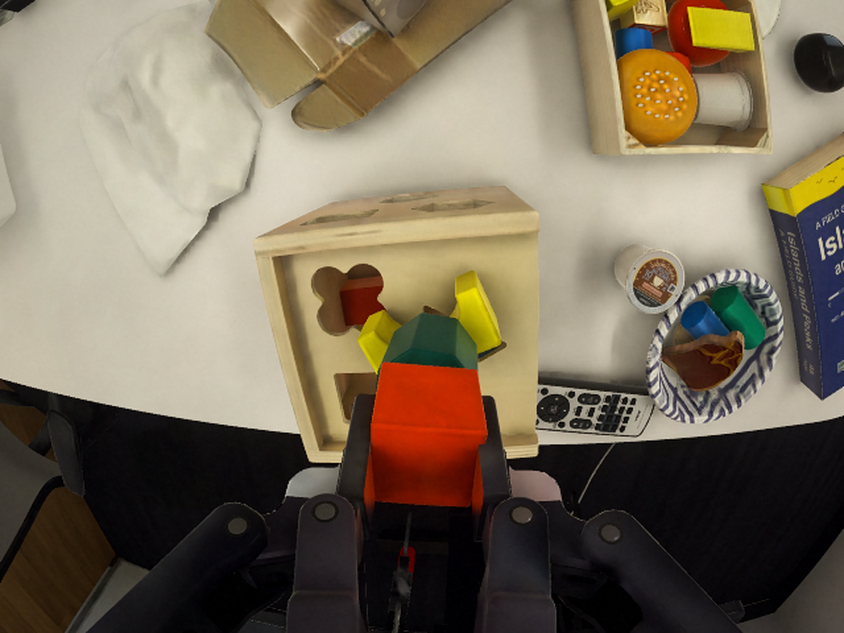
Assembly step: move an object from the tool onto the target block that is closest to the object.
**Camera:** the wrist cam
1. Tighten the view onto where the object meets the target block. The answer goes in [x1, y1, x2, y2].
[280, 220, 590, 530]
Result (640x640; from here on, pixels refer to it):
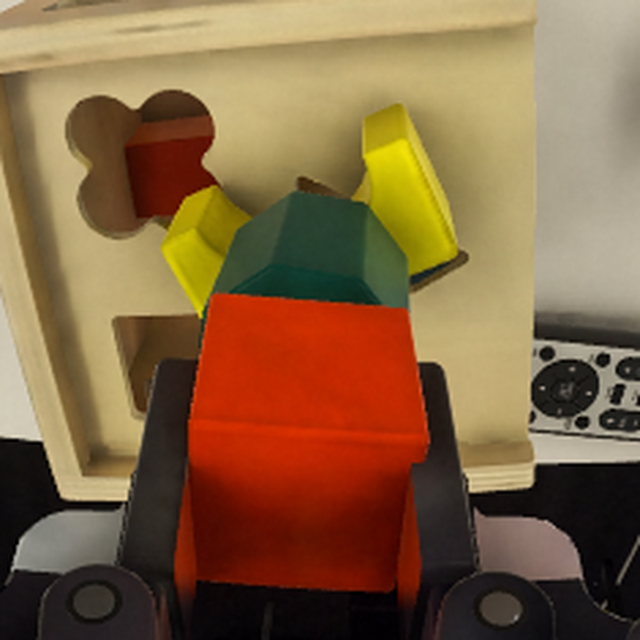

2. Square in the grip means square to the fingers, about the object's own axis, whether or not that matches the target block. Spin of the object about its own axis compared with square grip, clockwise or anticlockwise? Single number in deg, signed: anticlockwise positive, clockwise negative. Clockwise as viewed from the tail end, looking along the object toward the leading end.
-4

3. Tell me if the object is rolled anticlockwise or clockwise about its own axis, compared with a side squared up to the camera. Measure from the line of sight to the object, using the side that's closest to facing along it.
clockwise

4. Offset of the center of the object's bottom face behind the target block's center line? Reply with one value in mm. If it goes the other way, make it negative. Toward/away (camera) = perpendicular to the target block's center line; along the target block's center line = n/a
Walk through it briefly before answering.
Leading end at [301, 379], target block at [300, 366]
Gap along the axis ≈ 22.7 mm
Pushed straight on, it lands at [311, 308]
Its miss has a component of 59.5 px toward the viewer
Scale that way ≈ 4.83 px/mm
Offset = 59.5 / 4.83 = 12.3 mm
=> -12.3

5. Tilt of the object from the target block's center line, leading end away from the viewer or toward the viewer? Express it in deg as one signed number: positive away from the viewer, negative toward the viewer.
-4

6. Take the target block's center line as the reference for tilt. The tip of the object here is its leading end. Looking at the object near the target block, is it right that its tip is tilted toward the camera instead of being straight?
Yes

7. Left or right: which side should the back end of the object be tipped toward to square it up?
Left

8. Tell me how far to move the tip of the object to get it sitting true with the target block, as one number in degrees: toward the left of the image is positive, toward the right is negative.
-4°
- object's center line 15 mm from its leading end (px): [300, 446]
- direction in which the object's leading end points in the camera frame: [0.02, -0.45, 0.89]
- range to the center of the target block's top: 16.2 cm
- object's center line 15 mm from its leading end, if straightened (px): [293, 439]
